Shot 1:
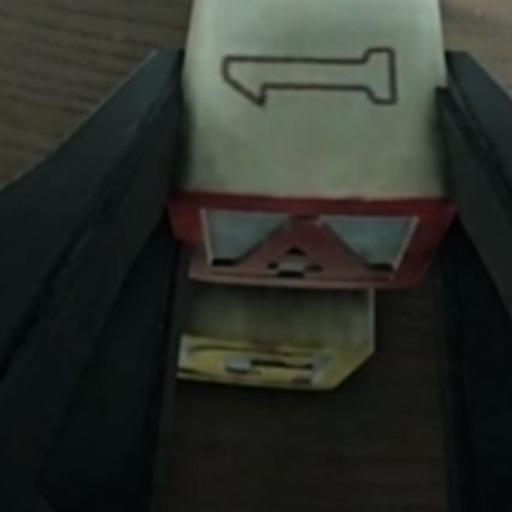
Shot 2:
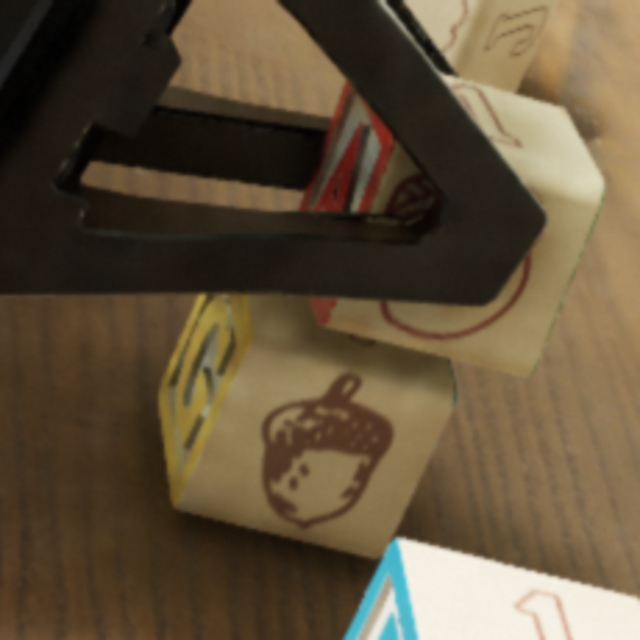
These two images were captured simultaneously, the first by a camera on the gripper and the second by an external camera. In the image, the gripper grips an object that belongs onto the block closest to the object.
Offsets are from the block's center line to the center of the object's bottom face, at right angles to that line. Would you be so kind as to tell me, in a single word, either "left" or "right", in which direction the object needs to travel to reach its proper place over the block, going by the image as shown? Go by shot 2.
left

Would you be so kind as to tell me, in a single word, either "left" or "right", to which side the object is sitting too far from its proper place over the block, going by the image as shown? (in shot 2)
right

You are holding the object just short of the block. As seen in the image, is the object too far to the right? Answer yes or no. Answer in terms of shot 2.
Yes

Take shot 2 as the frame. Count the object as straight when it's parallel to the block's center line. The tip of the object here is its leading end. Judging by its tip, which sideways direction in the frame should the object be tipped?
Left

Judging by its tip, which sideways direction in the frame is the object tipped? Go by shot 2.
Right

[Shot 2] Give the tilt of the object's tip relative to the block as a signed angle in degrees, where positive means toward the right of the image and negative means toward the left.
+3°

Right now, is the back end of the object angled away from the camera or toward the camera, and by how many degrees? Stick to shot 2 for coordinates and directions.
Away from the camera, 7 degrees

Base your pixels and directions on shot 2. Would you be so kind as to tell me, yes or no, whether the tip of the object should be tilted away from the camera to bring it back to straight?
Yes

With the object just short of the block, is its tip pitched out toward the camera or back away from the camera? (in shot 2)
Out toward the camera

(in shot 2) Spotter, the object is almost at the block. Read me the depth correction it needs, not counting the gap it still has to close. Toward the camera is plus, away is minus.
-1 mm

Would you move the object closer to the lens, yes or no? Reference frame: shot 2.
No

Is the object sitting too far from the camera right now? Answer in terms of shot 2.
No
